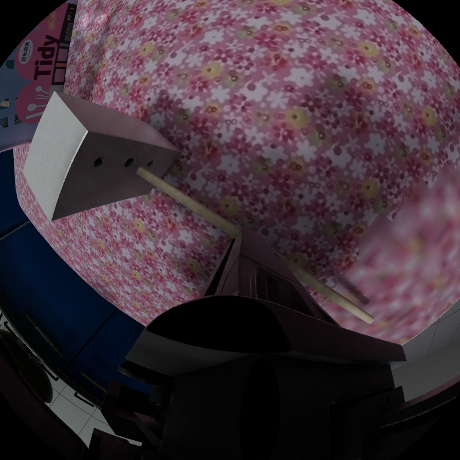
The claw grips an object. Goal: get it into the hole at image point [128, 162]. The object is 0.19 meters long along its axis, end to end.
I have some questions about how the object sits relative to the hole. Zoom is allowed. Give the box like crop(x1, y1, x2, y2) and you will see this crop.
crop(100, 130, 200, 230)
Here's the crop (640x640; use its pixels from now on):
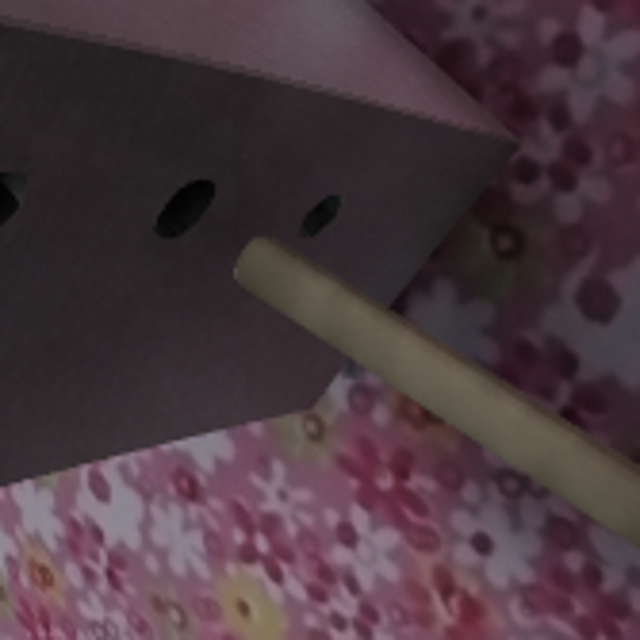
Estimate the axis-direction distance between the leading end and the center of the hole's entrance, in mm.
3.2 mm
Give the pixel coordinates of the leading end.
[250, 256]
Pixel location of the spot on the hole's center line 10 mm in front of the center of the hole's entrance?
[268, 295]
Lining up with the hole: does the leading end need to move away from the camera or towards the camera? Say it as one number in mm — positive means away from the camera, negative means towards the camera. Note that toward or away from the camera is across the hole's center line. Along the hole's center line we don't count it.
-7.4
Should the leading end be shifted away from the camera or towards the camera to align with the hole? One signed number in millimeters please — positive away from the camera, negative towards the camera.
-7.4
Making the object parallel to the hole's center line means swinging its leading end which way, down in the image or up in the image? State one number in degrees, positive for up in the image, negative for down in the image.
11
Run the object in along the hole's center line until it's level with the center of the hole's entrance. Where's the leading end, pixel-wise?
[225, 230]
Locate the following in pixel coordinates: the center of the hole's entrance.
[185, 209]
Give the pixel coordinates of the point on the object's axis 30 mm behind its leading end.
[564, 458]
